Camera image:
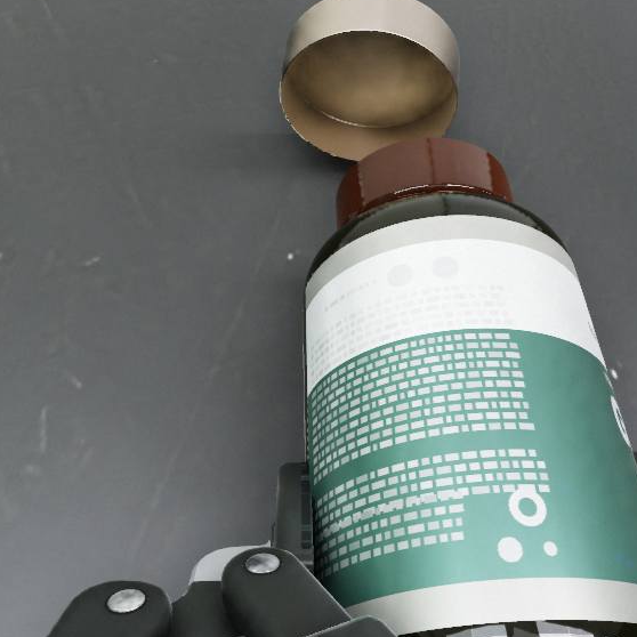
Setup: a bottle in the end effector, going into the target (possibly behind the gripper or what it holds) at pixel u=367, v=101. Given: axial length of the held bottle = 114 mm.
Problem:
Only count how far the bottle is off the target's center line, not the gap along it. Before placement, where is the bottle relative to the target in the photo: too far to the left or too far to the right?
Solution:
It's too far to the right.

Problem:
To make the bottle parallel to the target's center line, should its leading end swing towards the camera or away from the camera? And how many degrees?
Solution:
Towards, 2 degrees

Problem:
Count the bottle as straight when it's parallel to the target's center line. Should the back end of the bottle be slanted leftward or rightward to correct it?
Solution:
It should be slanted leftward.

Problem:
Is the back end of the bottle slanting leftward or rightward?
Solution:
It slants rightward.

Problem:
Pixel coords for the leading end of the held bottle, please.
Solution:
(421, 200)

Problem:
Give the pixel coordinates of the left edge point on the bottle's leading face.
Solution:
(335, 203)

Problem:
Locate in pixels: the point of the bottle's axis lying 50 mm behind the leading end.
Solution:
(448, 370)

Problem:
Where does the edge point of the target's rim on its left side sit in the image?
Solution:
(280, 97)

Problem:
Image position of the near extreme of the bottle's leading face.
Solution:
(428, 137)

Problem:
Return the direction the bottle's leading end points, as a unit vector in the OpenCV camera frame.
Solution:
[-0.03, -0.75, 0.66]

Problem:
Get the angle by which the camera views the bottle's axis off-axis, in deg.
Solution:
49 degrees

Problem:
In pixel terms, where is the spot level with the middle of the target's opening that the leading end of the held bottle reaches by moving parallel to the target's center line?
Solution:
(424, 106)
